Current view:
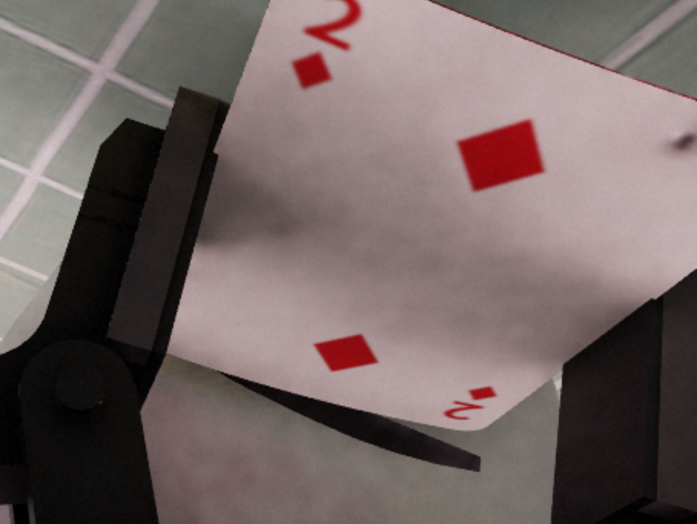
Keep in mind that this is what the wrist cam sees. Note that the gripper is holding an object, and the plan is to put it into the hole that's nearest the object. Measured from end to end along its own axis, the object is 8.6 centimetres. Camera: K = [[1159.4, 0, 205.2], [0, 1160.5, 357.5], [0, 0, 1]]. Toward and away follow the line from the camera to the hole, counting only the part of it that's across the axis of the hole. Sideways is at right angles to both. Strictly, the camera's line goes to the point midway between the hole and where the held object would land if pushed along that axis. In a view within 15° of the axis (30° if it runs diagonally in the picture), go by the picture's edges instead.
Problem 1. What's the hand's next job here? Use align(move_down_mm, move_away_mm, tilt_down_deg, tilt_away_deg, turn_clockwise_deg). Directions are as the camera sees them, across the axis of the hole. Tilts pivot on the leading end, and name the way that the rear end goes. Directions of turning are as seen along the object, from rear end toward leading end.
align(4.6, 8.0, 9, 10, 0)

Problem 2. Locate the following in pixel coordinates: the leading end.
x=311, y=393

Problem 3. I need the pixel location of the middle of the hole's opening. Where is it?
x=333, y=412

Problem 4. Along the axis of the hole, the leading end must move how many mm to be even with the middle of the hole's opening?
9 mm

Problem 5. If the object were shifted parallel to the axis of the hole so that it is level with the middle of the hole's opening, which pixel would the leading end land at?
x=285, y=409
